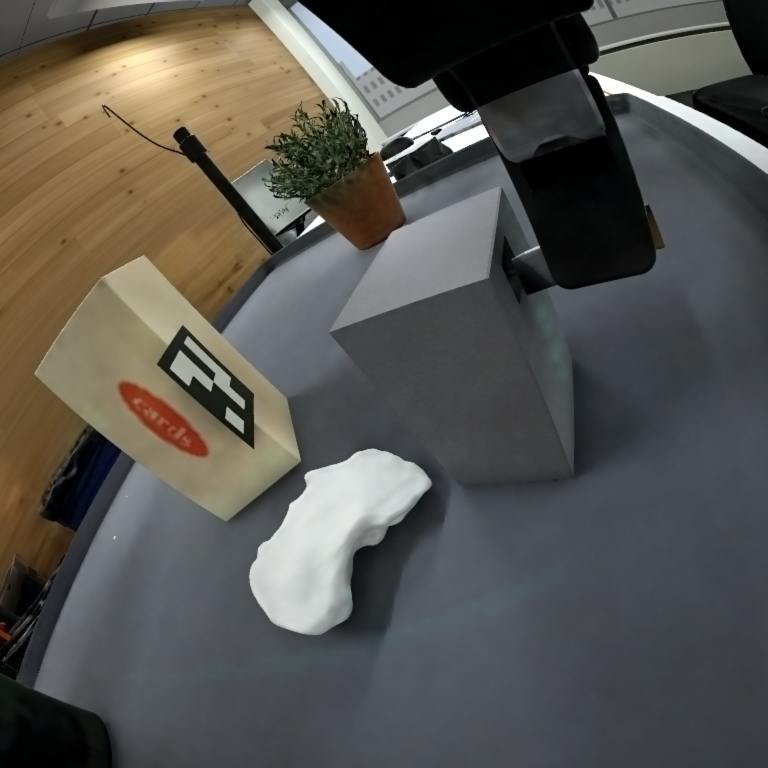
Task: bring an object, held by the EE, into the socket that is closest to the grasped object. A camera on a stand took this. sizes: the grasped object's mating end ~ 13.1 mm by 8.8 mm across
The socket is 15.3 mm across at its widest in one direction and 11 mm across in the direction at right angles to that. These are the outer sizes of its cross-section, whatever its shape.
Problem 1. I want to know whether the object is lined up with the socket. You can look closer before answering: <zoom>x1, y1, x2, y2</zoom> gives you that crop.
<zoom>440, 130, 700, 390</zoom>
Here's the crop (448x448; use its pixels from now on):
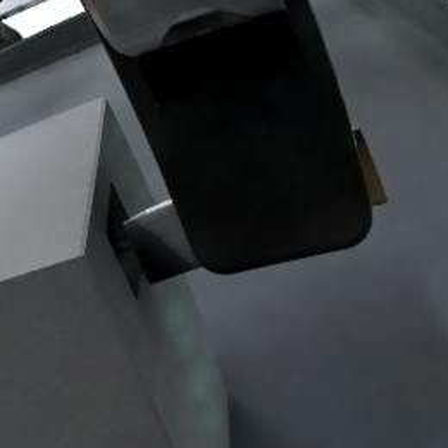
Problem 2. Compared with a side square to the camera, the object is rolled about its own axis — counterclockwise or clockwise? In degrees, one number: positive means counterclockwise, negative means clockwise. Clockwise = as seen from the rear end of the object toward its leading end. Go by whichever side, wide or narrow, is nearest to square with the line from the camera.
5
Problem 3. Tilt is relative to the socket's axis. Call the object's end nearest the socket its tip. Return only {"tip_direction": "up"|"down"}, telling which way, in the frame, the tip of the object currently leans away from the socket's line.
{"tip_direction": "down"}
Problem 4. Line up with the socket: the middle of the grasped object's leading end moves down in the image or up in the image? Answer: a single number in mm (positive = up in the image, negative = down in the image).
2
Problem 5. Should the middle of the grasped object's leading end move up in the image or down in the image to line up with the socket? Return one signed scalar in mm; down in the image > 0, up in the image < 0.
-2
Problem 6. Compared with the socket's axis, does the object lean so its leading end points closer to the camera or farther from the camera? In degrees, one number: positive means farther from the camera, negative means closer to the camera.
5
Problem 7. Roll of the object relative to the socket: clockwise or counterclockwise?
clockwise
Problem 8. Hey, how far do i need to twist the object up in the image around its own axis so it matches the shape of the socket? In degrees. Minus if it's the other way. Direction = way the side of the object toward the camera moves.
-23
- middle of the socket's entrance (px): [124, 238]
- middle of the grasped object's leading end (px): [147, 245]
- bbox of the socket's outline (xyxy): [105, 179, 140, 303]
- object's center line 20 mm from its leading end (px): [285, 193]
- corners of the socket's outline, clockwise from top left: [110, 179], [140, 242], [138, 303], [105, 234]
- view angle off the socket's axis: 77°
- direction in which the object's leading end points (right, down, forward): [-0.70, 0.22, 0.68]
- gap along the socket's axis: 3 mm
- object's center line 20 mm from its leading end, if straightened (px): [289, 206]
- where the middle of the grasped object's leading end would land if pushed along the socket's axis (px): [129, 251]
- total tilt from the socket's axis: 7°
